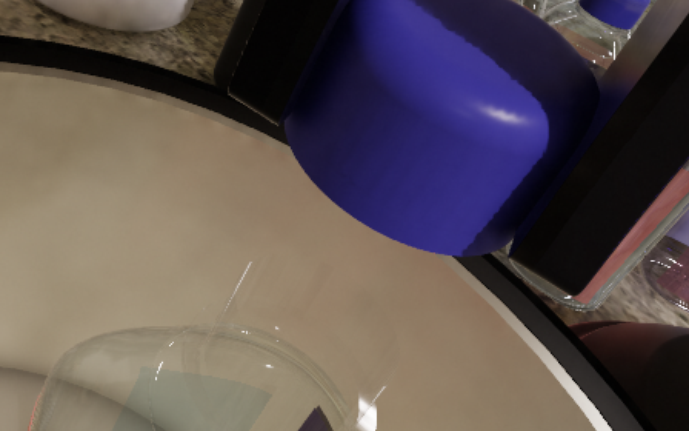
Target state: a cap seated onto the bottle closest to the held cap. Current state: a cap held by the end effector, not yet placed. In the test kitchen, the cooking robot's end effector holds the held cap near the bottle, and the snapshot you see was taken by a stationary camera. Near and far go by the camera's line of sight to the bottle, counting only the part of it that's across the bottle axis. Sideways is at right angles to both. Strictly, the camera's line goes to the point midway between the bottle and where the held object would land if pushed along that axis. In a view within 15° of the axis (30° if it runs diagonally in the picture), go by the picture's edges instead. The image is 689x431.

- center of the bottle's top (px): (317, 318)
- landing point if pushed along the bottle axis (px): (303, 314)
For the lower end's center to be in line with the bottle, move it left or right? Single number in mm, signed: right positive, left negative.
2
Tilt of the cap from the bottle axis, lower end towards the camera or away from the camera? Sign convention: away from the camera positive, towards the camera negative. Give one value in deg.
5
